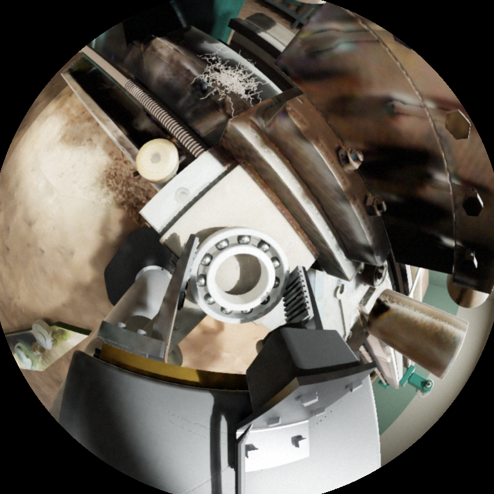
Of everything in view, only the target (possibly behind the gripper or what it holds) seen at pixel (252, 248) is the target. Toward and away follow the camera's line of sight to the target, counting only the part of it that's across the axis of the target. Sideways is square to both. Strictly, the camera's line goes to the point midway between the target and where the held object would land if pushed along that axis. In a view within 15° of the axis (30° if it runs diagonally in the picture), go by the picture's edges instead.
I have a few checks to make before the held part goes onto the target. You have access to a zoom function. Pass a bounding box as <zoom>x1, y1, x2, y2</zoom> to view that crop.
<zoom>20, 110, 320, 410</zoom>
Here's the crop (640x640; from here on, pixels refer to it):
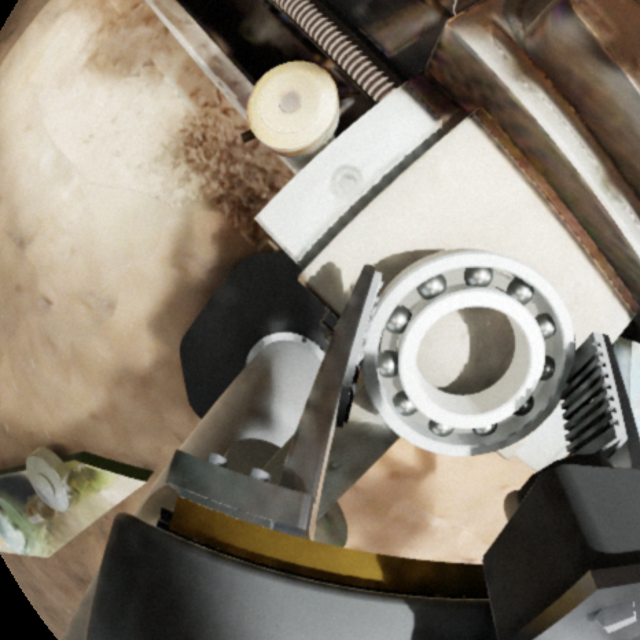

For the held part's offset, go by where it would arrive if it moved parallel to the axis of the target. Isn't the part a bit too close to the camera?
Yes

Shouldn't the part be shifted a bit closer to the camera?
No

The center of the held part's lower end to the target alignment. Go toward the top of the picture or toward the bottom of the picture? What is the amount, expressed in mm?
up, 22.3 mm

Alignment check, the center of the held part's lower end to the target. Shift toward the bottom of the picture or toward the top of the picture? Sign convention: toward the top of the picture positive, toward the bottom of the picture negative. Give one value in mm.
22.3

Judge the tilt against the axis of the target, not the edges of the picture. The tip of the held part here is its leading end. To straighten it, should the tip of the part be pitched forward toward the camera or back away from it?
The tip should be pitched forward toward the camera.

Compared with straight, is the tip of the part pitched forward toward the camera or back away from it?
The tip is pitched back away from the camera.

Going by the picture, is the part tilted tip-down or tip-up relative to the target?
tip-up

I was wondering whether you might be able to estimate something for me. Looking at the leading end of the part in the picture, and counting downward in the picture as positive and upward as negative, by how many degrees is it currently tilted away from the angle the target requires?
-5°
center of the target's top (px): (496, 296)
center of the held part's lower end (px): (465, 347)
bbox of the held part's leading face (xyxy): [365, 248, 556, 433]
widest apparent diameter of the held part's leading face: 193 px
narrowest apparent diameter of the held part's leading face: 181 px
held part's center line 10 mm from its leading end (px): (470, 357)
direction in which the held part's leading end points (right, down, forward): [-0.23, -0.17, 0.96]
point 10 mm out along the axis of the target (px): (505, 299)
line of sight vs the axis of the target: 22 degrees
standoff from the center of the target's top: 12.5 mm
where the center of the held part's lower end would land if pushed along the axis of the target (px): (456, 339)
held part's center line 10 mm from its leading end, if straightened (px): (473, 355)
